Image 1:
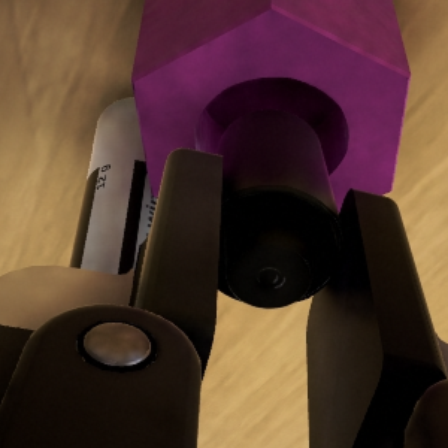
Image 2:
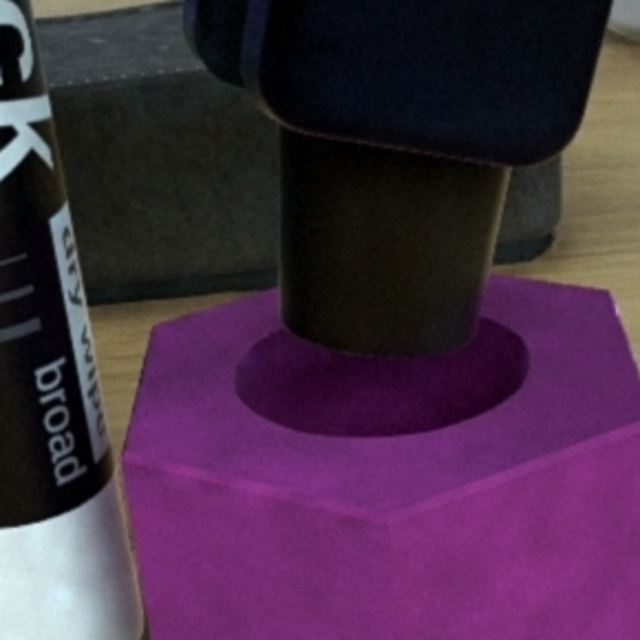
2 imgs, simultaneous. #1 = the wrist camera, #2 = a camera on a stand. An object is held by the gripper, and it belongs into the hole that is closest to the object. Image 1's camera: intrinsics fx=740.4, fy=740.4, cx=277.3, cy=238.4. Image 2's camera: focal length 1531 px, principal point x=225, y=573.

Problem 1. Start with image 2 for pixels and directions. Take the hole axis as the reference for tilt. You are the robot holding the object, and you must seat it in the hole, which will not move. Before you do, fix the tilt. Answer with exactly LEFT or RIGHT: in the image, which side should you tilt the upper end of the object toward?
LEFT
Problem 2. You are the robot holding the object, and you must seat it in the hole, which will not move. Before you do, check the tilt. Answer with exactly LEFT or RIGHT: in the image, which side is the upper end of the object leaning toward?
RIGHT
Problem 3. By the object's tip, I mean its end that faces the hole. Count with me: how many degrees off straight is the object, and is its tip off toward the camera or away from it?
6 degrees, toward the camera.
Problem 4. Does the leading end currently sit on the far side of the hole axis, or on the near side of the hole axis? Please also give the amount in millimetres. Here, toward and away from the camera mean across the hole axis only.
Far side, 0.4 mm
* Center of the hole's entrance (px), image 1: x=271, y=141
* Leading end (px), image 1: x=269, y=154
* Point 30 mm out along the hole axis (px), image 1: x=277, y=303
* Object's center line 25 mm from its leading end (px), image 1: x=269, y=263
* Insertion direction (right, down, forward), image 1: [-0.03, -0.74, 0.67]
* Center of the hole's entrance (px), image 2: x=380, y=365
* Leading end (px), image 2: x=377, y=325
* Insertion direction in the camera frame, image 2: [0.11, 0.83, 0.55]
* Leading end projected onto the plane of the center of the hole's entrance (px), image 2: x=379, y=363
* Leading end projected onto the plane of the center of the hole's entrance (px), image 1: x=269, y=140
